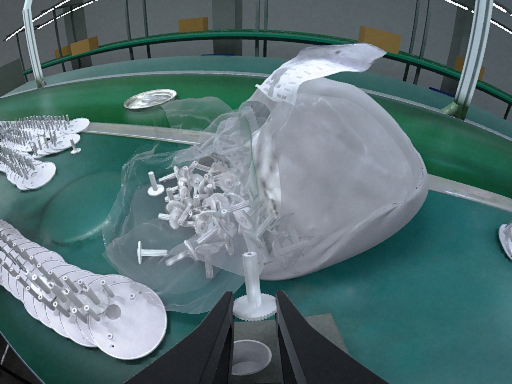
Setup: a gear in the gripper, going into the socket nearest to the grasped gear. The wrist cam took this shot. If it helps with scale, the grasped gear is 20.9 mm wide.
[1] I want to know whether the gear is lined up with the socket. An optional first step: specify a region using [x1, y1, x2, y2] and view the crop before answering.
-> [150, 184, 350, 384]
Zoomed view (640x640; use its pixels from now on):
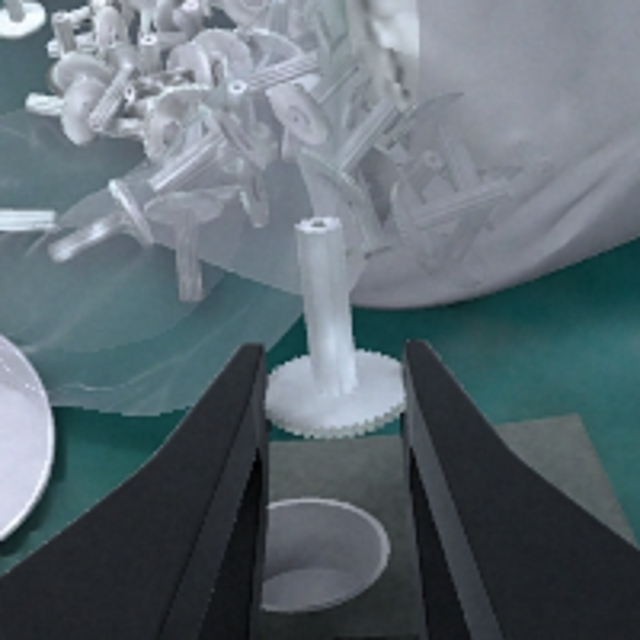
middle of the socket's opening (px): (300, 551)
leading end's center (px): (337, 403)
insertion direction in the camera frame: [0.09, 0.99, 0.09]
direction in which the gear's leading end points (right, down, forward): [0.08, 0.99, 0.11]
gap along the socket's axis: 28.2 mm
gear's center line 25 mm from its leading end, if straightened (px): (320, 240)
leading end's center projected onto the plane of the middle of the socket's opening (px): (353, 546)
